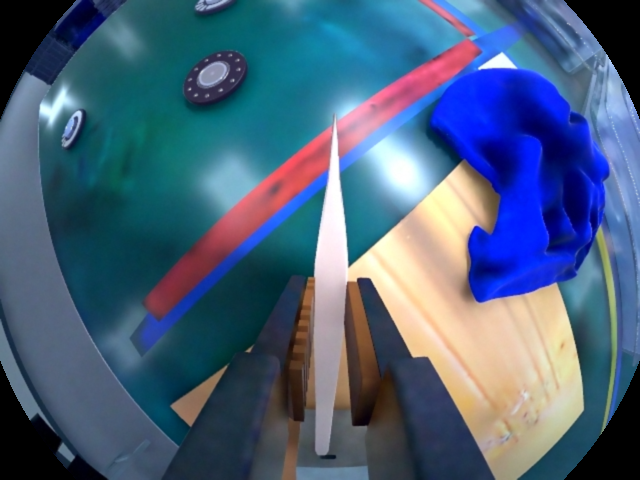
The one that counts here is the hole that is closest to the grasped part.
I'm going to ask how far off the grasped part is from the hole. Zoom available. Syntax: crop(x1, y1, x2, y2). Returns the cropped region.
crop(270, 380, 370, 480)
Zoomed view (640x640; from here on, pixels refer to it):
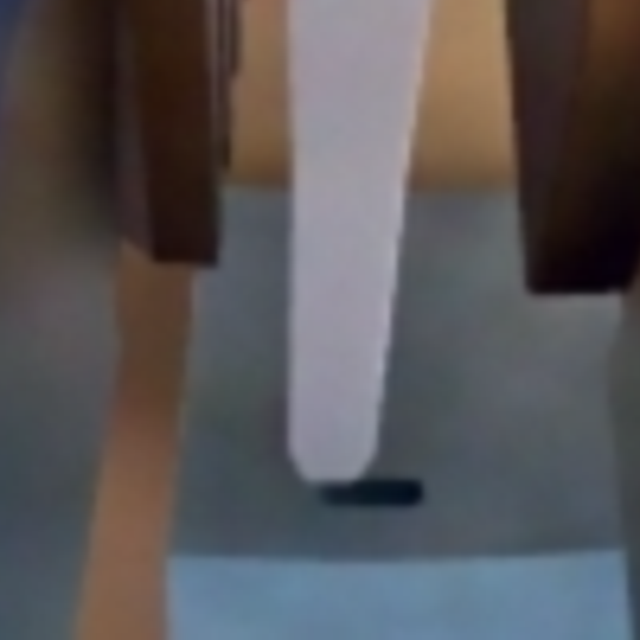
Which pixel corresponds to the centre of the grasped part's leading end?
[330, 471]
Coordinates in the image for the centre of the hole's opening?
[371, 493]
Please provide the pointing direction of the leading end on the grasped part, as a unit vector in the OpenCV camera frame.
[-0.04, 1.00, -0.02]
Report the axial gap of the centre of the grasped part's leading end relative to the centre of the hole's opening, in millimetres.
2 mm
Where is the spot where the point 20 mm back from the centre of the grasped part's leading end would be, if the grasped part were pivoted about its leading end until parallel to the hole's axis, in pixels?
[343, 280]
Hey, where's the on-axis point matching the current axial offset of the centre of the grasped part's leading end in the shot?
[372, 478]
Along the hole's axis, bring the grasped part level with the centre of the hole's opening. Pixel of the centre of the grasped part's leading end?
[329, 486]
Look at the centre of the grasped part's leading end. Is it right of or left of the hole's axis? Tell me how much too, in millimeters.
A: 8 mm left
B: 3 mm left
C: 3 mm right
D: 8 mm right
B
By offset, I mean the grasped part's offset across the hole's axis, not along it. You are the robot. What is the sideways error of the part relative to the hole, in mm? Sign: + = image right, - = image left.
-3 mm
